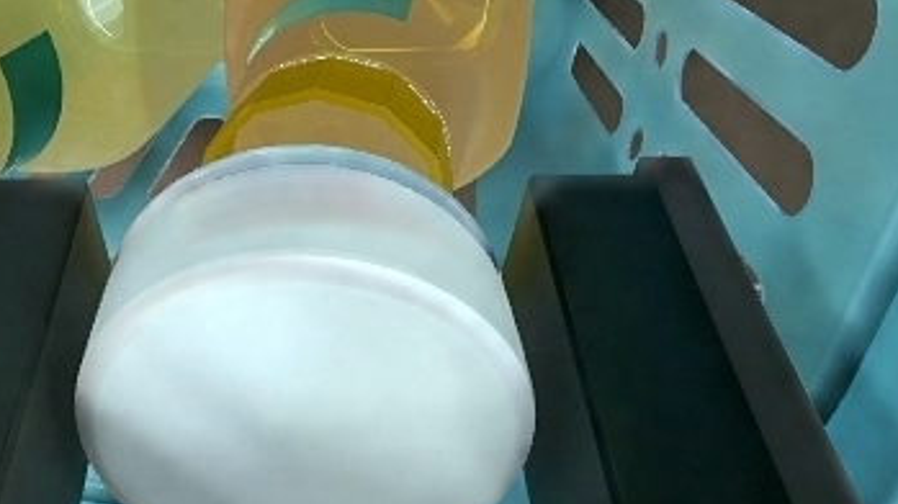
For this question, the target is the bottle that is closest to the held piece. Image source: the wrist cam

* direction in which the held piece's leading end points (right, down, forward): [0.07, -0.59, 0.80]

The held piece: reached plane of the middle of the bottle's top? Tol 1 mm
no
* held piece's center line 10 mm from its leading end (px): (300, 388)

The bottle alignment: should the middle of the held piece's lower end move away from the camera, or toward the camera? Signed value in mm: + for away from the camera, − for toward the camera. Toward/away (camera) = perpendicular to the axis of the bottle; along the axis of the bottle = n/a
2.1

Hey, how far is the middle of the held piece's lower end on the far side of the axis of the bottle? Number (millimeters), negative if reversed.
-2.1
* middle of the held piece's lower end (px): (301, 317)

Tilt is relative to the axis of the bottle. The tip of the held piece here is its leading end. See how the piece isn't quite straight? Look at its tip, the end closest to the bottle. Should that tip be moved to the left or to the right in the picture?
Right
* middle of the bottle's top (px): (318, 213)
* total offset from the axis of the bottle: 2.9 mm
